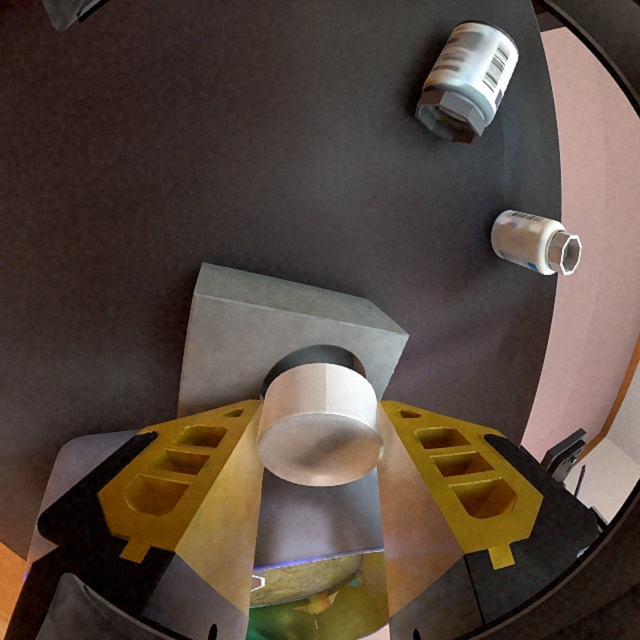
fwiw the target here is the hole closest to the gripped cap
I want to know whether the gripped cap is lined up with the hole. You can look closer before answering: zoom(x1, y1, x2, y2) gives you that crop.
zoom(200, 290, 420, 510)
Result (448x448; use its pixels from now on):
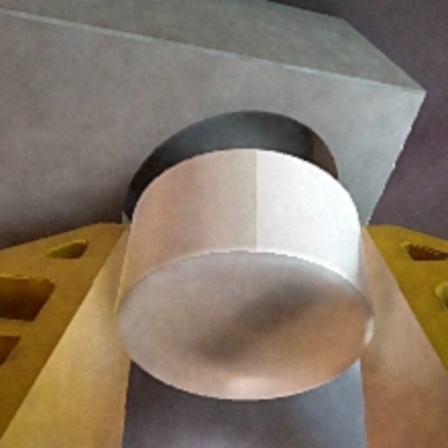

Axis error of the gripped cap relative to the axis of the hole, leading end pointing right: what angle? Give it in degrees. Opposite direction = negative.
18

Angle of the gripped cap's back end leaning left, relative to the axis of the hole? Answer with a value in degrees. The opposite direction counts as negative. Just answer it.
18

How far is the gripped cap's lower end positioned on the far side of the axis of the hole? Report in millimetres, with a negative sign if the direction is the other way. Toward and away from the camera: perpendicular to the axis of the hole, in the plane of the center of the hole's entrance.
-1

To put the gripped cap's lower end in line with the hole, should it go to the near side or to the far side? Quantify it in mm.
1 mm to the far side

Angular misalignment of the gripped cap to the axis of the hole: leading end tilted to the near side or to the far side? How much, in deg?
1 degree to the near side

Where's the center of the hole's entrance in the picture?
(234, 209)

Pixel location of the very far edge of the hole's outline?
(266, 280)

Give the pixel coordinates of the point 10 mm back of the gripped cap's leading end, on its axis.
(244, 284)

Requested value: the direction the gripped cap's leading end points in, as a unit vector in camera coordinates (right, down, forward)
[0.01, -0.51, 0.86]

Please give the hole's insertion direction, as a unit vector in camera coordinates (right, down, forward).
[-0.27, -0.40, 0.88]

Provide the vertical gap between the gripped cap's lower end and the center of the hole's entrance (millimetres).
7

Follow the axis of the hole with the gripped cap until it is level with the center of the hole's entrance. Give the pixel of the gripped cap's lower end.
(233, 207)
